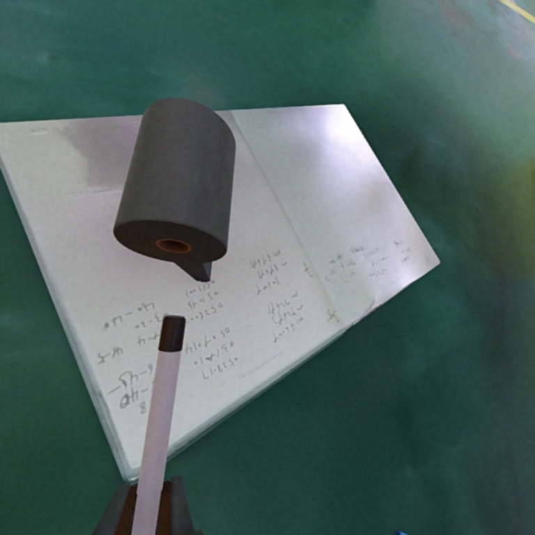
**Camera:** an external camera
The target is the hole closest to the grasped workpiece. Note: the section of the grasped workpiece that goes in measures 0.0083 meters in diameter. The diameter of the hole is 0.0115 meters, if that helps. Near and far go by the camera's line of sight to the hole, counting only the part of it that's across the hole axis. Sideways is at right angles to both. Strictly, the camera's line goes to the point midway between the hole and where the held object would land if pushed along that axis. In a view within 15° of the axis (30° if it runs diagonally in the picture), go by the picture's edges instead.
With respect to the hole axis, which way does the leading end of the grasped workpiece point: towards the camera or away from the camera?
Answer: Towards
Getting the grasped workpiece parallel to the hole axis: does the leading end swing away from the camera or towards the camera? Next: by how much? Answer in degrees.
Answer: Away, 13°
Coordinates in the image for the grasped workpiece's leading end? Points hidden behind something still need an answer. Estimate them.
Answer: [175, 316]
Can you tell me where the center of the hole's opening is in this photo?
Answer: [174, 246]
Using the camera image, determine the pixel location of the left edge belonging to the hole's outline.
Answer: [158, 243]
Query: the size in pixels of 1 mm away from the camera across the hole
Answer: 0.9
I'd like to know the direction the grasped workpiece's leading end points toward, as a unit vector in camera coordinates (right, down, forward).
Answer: [0.10, -0.99, 0.11]
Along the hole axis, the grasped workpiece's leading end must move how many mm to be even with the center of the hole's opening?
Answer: 27.9 mm
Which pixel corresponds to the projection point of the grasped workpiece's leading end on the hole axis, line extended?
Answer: [162, 315]
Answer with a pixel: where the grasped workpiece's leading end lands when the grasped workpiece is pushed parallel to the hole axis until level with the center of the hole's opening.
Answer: [185, 247]
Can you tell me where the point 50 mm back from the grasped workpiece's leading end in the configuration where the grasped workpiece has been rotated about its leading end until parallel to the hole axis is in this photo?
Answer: [150, 481]
